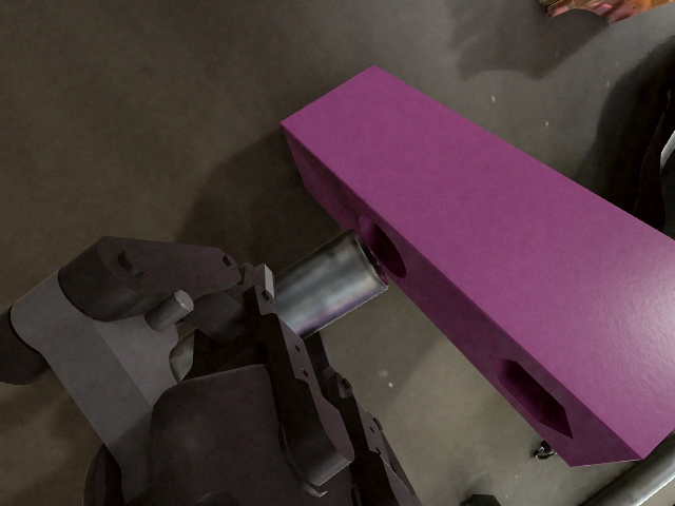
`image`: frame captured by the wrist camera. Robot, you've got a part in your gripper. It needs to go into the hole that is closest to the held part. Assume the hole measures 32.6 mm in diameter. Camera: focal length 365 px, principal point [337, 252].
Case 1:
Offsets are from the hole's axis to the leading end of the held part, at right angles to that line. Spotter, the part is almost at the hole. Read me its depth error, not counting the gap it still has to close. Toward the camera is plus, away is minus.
+4 mm

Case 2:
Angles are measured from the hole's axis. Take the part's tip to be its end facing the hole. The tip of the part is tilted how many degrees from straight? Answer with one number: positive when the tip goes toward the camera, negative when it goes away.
+21°
